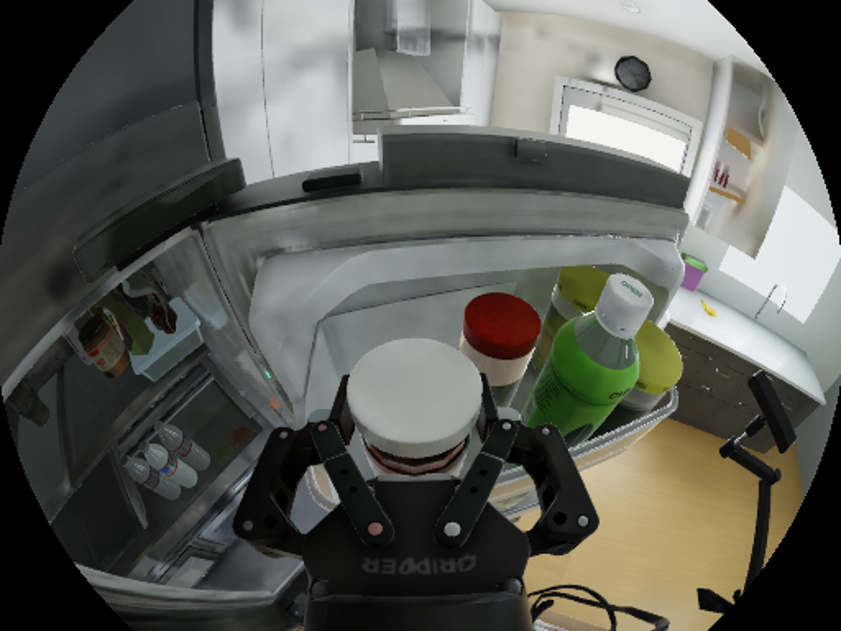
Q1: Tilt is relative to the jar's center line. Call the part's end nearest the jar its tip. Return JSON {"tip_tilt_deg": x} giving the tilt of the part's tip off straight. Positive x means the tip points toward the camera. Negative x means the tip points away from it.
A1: {"tip_tilt_deg": 4.4}

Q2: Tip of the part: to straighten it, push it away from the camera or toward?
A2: Away

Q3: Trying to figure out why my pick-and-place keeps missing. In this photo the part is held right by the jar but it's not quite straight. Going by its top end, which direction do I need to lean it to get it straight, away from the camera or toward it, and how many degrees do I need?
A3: Toward the camera, 4.4°

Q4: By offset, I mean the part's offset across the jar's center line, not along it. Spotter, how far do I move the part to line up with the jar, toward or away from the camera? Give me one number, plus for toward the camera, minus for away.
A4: +2.6 mm
